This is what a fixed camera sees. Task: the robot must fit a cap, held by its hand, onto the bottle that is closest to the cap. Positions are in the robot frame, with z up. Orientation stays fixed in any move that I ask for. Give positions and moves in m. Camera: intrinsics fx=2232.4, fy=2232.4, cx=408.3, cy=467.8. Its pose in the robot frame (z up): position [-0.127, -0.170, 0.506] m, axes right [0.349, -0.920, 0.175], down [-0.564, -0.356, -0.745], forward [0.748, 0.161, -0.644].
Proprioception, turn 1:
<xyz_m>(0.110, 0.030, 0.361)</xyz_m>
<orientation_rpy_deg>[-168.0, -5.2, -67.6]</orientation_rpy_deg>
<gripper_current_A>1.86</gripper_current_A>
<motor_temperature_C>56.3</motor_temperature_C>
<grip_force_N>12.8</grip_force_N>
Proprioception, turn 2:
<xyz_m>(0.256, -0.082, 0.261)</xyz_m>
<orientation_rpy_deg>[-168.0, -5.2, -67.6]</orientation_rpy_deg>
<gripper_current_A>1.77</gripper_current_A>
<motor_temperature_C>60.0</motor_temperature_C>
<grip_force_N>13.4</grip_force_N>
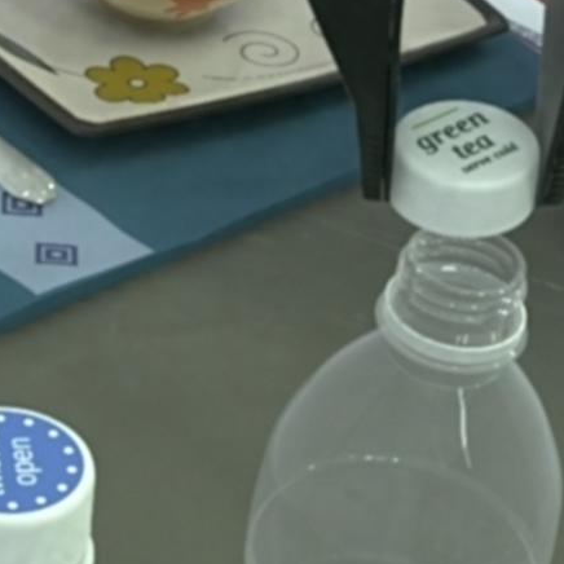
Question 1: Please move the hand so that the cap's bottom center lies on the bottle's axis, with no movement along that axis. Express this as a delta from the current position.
(-0.003, -0.005, 0.000)
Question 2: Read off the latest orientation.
[-168.0, -5.2, -67.6]
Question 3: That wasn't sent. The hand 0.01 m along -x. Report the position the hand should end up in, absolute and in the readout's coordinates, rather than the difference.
(0.246, -0.082, 0.261)
